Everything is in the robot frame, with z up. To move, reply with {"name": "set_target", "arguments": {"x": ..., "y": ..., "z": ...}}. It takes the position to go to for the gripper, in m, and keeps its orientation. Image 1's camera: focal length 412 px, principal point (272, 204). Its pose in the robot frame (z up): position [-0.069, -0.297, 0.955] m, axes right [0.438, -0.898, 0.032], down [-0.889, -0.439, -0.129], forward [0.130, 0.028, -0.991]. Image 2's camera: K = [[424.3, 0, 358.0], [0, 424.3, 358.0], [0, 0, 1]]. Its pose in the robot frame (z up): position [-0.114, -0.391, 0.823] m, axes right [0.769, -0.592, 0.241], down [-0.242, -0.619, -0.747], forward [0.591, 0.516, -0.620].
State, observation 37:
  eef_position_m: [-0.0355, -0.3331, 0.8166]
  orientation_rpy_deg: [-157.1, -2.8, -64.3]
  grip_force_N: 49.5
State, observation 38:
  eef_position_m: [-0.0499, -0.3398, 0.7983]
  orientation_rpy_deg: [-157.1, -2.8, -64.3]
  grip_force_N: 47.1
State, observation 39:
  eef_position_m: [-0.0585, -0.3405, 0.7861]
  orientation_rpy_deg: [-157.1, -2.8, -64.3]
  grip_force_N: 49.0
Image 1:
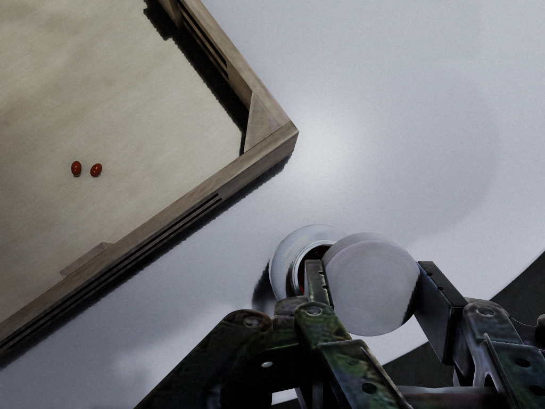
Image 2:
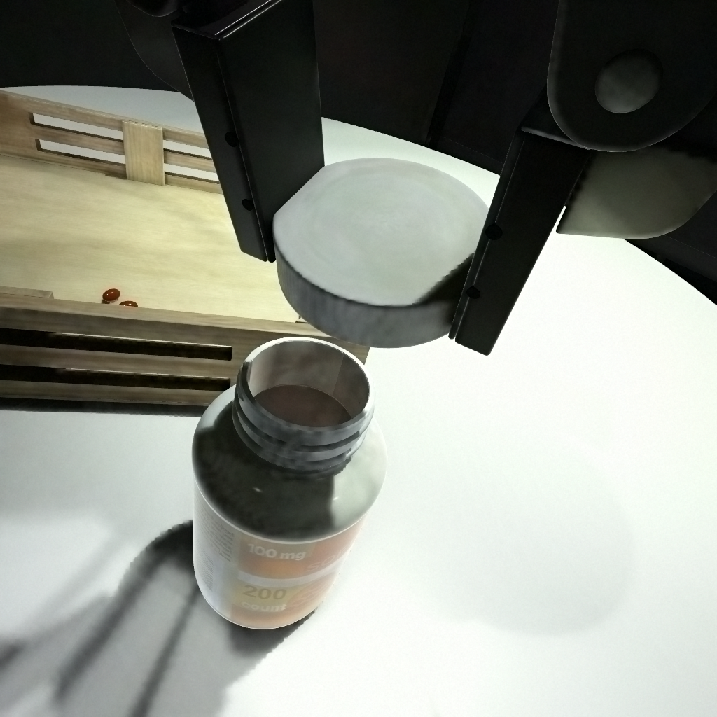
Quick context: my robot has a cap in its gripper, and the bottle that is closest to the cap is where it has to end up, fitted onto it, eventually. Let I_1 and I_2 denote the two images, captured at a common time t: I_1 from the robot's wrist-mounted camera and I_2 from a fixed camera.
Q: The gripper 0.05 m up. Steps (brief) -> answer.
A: Now at [-0.0585, -0.3405, 0.7861]
Move by [0.0000, 0.0000, 0.0500]
x: -0.0585 + 0.0000 = -0.0585
y: -0.3405 + 0.0000 = -0.3405
z: 0.7861 + 0.0500 = 0.8361
Answer: {"name": "set_target", "arguments": {"x": -0.0585, "y": -0.3405, "z": 0.8361}}
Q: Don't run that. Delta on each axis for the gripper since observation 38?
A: [-0.0086, -0.0007, -0.0122]
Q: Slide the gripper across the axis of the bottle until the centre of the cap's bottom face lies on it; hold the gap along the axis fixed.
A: {"name": "set_target", "arguments": {"x": -0.0626, "y": -0.3326, "z": 0.7861}}
